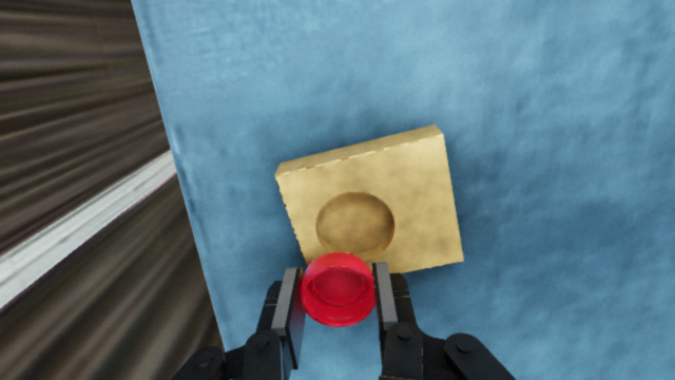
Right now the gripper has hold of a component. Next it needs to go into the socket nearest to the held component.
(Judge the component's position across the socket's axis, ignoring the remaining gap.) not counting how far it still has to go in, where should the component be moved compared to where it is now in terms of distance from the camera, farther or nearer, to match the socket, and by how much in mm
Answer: nearer, 23.2 mm
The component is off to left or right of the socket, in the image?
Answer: Left
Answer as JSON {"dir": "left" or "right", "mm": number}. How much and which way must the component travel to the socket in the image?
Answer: {"dir": "right", "mm": 7.2}
